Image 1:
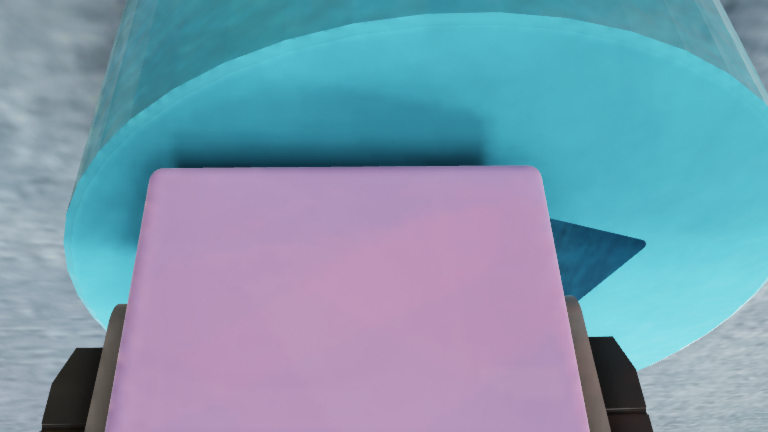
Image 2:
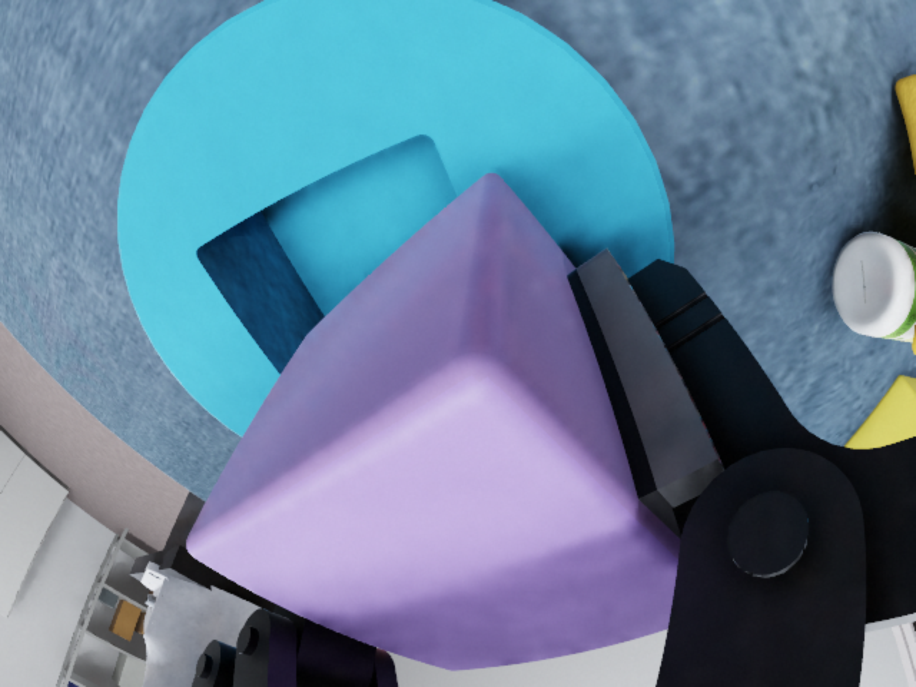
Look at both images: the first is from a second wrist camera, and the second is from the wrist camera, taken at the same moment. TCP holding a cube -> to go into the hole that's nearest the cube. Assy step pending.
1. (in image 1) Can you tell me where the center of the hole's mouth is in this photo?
(430, 297)

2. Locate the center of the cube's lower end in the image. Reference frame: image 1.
(349, 260)

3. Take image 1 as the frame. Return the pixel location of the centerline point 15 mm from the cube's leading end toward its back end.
(350, 350)

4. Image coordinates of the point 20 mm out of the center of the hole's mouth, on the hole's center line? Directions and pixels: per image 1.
(440, 400)

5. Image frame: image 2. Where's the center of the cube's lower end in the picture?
(480, 353)

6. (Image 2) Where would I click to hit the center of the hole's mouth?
(360, 318)

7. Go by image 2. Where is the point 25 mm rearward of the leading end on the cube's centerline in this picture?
(472, 450)

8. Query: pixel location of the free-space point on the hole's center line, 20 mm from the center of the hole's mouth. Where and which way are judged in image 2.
(333, 385)

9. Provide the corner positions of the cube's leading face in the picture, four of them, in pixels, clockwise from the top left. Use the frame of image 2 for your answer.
(306, 333), (493, 166), (651, 372), (471, 469)

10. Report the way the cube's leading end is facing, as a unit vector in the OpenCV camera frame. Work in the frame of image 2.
[0.09, -0.56, 0.82]

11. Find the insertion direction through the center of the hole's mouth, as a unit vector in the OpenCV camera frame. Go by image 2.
[0.05, -0.61, 0.79]

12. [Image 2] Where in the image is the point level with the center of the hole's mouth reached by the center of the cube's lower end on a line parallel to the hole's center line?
(480, 340)

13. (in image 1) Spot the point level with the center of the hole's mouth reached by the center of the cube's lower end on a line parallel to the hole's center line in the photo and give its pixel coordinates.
(349, 237)

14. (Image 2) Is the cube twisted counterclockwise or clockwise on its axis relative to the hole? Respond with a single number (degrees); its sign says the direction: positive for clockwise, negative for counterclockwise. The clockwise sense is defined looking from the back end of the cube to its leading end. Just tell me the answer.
-21

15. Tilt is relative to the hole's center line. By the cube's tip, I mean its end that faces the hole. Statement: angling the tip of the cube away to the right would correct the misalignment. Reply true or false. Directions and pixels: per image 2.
false

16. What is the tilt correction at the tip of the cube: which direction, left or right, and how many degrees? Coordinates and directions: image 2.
Left, 3°

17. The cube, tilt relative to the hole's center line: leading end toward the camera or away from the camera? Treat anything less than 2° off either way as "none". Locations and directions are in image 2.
away

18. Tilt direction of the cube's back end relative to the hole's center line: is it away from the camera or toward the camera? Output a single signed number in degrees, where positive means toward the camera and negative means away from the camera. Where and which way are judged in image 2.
3
